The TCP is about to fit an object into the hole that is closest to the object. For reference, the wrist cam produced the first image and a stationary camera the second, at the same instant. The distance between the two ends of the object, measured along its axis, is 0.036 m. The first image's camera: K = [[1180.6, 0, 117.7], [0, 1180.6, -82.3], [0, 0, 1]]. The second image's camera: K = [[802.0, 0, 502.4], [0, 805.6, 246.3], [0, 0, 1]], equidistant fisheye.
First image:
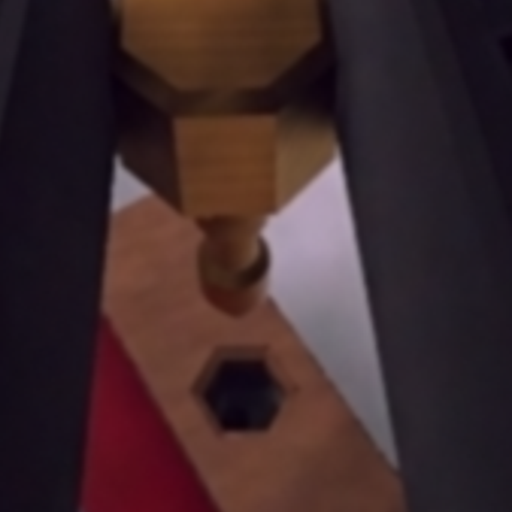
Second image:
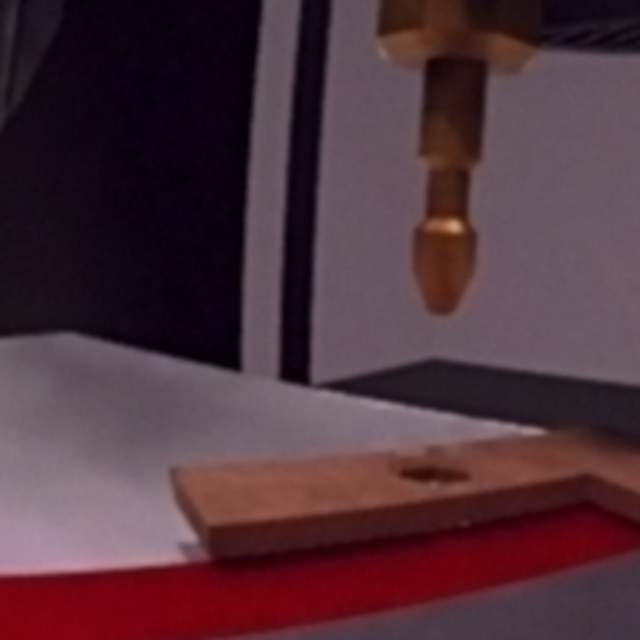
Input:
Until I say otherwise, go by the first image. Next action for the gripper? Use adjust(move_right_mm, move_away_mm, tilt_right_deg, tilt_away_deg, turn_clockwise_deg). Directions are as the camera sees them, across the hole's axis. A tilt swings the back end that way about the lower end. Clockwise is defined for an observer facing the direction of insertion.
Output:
adjust(0.0, -0.1, -1, 0, 0)
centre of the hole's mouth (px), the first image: (244, 389)
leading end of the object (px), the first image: (236, 305)
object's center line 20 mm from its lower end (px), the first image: (228, 165)
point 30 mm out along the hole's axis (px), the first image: (226, 203)
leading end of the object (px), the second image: (440, 314)
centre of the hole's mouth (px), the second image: (434, 468)
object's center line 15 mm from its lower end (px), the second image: (450, 152)
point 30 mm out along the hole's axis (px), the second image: (450, 151)
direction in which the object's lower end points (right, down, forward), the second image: [-0.06, 1.00, 0.00]
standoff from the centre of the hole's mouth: 14.9 mm
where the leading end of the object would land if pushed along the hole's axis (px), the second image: (434, 468)
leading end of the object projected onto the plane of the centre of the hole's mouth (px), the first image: (244, 388)
